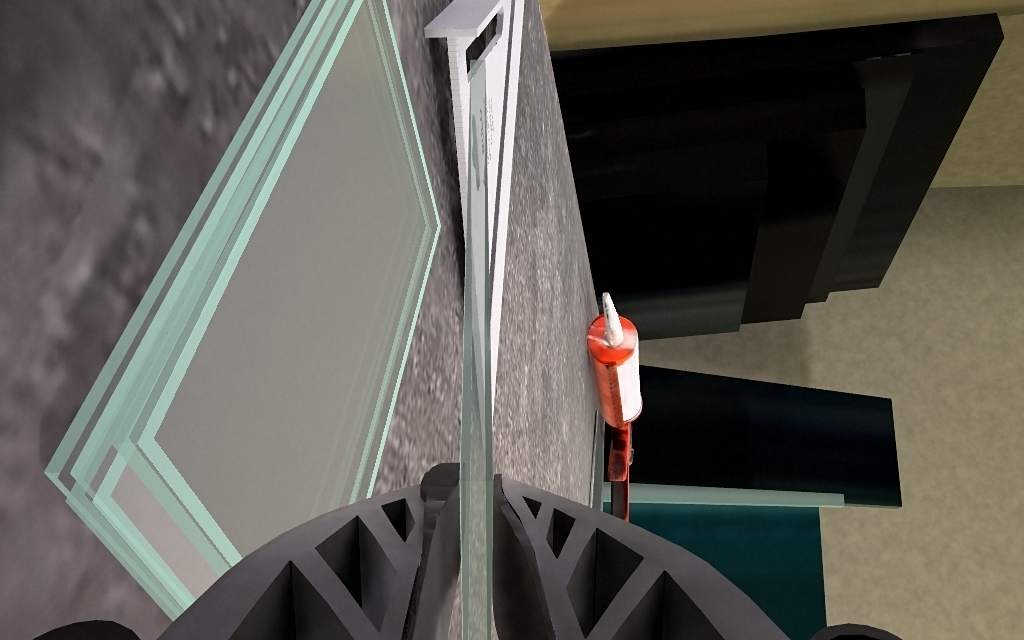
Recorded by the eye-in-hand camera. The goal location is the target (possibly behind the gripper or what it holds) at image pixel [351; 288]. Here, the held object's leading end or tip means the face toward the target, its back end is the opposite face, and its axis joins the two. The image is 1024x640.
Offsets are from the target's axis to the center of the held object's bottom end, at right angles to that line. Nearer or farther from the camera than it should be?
nearer
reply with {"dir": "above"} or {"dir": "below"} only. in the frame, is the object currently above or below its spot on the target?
{"dir": "below"}
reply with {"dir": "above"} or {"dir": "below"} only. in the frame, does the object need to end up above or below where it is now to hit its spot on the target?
{"dir": "above"}
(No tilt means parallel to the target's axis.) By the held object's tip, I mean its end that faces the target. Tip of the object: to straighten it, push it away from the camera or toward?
Away
